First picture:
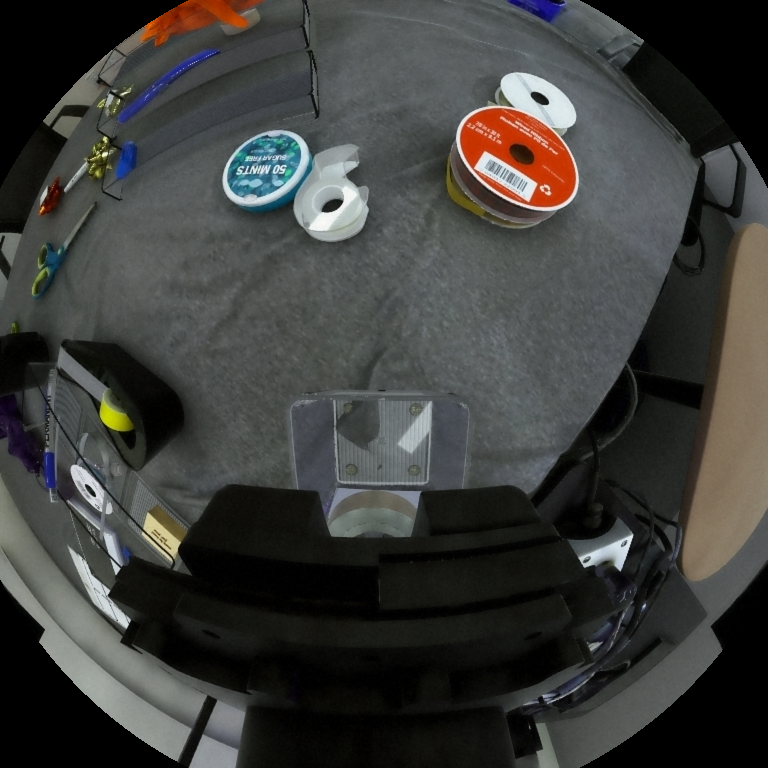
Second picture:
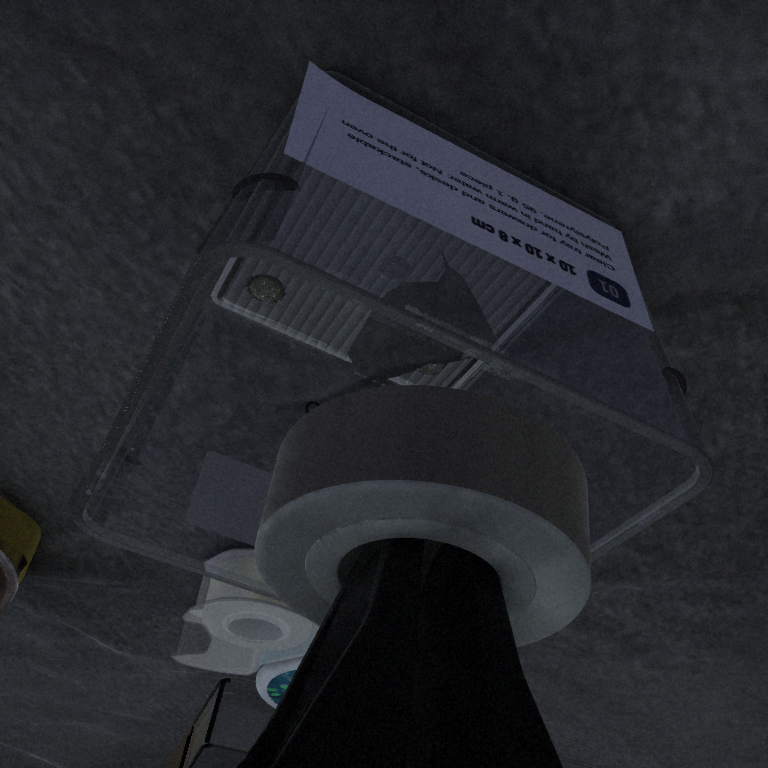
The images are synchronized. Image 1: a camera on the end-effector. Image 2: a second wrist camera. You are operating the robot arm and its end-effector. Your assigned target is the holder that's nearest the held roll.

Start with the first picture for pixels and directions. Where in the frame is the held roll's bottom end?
(375, 530)
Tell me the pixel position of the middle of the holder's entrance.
(379, 484)
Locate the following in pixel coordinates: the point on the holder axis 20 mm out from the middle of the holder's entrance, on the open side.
(377, 503)
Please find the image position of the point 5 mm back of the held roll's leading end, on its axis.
(375, 535)
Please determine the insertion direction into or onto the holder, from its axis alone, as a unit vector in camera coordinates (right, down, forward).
[0.02, -0.15, 0.99]
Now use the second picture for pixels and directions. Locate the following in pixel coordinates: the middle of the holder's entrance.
(361, 502)
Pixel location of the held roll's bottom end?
(429, 486)
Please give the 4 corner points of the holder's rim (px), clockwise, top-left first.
(221, 241), (719, 470), (442, 651), (74, 527)
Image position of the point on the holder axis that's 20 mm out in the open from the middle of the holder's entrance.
(349, 592)
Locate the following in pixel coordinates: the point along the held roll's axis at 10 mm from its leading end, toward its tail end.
(424, 536)
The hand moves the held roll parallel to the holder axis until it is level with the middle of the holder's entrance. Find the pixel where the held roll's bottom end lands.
(432, 442)
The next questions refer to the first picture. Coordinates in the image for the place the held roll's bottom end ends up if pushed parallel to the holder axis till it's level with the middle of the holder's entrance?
(376, 520)
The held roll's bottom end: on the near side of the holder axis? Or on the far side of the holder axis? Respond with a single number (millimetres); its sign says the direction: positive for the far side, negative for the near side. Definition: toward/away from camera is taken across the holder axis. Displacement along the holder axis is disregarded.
25
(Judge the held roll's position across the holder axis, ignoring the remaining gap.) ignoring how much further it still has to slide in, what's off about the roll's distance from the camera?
it's too far
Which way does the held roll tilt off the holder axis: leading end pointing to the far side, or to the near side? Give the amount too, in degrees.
1 degree to the far side
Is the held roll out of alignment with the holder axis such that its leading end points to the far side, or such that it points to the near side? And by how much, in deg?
1 degree to the far side
